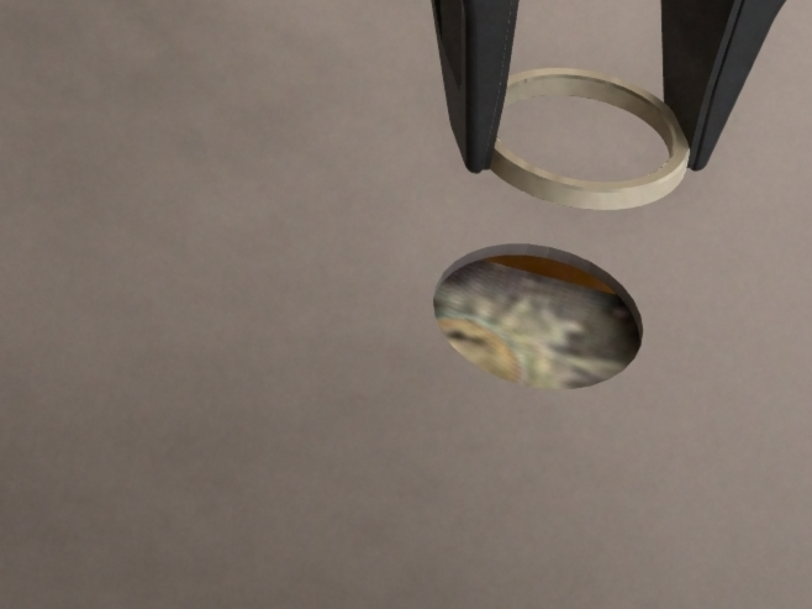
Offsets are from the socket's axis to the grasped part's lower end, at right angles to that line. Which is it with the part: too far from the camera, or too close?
Too far from the camera, 2.8 mm.
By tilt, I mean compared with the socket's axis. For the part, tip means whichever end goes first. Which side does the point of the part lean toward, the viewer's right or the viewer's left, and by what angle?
The viewer's right, 2°
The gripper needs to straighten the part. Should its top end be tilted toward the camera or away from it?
toward
